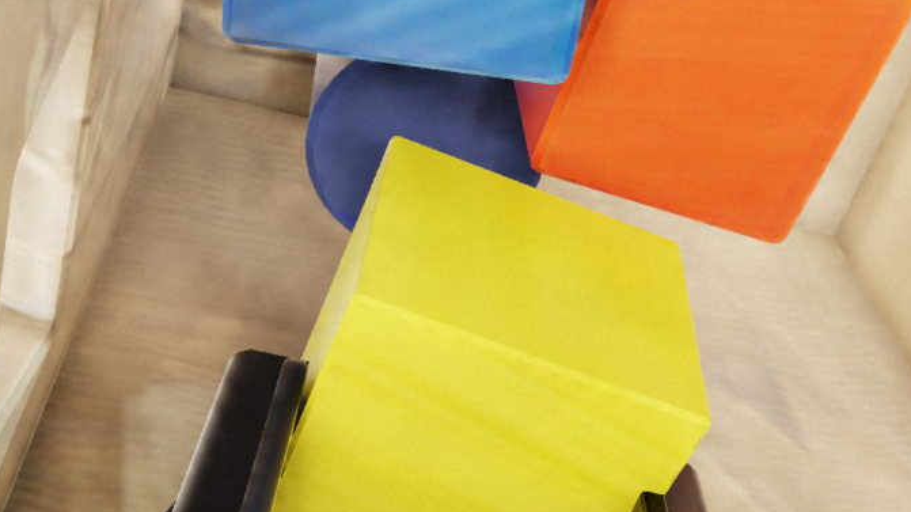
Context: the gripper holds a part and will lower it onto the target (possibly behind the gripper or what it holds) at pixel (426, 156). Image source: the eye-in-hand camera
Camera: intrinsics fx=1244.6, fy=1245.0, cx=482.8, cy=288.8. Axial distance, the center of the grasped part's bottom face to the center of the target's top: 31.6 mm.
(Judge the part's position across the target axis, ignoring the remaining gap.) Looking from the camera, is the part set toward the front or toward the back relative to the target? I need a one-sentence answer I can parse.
It is set toward the back.

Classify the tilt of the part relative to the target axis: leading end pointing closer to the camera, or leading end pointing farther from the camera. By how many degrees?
0°

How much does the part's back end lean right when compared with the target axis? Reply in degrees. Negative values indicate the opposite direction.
-6

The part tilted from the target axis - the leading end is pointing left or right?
Right
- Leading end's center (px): (482, 305)
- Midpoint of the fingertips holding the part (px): (441, 498)
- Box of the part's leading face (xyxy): [298, 131, 681, 453]
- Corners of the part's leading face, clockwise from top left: (393, 131), (681, 241), (557, 453), (298, 364)
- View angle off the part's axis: 34°
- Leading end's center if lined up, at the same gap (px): (433, 301)
